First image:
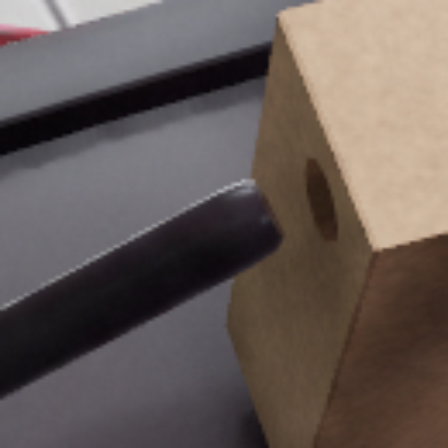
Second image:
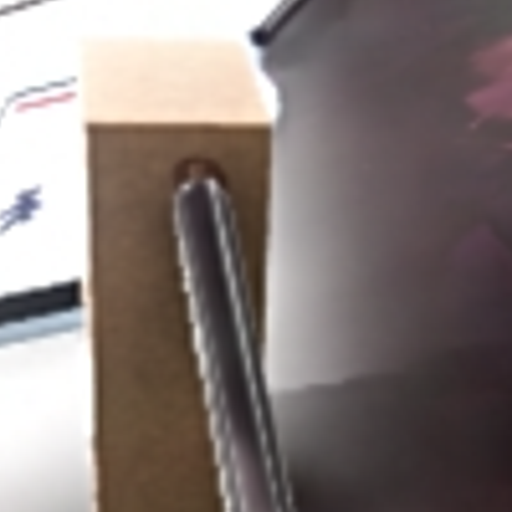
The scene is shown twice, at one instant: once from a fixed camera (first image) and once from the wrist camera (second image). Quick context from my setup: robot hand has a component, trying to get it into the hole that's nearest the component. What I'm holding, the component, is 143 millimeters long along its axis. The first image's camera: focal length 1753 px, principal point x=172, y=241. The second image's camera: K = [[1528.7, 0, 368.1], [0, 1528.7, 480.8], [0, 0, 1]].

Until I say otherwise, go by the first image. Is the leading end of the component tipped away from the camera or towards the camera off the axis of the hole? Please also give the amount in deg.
Towards, 20 degrees
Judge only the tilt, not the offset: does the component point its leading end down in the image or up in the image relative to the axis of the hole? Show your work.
Leading end at x=269, y=210
20 mm back along its center line: x=107, y=296
If it were straight, that would be at x=89, y=256
The difference has a component of 44.5 px down in the image
At about 9.36 px/mm, that's 44.5 / 9.36 = 4.8 mm
Its rear end leans asin(4.8 / 20) = 14° that way, so its leading end points up in the image
Final answer: Up
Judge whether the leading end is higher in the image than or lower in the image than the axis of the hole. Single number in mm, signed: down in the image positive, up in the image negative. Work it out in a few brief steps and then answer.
Leading end at x=269, y=210, hole at x=321, y=202
Gap along the axis ≈ 5.9 mm
Pushed straight in, it lands at x=321, y=197
Its miss has a component of 4.3 px up in the image
Scale that way ≈ 9.29 px/mm
Offset = 4.3 / 9.29 = 0.5 mm
Final answer: -0.5
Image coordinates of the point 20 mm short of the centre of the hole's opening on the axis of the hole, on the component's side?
x=143, y=246
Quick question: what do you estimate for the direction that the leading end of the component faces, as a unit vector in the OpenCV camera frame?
[0.87, -0.46, -0.16]
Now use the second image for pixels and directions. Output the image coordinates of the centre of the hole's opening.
x=197, y=185
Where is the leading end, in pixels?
x=199, y=195
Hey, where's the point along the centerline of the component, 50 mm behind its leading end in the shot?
x=248, y=448
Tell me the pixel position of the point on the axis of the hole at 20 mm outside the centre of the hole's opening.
x=208, y=233
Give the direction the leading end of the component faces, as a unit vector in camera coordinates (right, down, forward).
[-0.20, -0.82, 0.54]
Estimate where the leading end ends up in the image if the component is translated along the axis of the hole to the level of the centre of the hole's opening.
x=196, y=182
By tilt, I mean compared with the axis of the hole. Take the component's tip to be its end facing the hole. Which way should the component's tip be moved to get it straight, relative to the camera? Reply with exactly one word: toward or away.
away
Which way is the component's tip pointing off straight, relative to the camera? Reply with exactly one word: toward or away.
toward
